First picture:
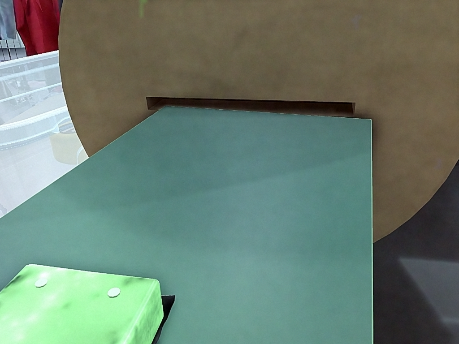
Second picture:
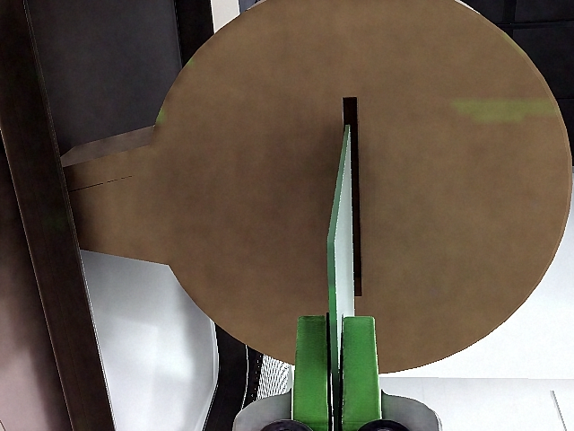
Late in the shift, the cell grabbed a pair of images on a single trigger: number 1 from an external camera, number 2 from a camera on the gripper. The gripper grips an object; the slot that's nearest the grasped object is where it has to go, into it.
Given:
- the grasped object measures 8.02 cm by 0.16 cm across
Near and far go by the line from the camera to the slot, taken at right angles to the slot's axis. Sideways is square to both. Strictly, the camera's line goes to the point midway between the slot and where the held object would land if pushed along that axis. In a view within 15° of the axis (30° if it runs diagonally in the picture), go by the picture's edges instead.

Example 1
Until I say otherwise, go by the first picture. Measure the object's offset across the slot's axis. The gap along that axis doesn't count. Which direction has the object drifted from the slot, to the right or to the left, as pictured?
It has drifted to the right.
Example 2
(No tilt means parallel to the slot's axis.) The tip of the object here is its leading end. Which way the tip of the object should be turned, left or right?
It should be turned to the left.
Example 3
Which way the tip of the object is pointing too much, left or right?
It points too much to the right.
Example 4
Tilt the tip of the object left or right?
Left
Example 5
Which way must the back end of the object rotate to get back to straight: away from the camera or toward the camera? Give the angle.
Toward the camera, 2.8°
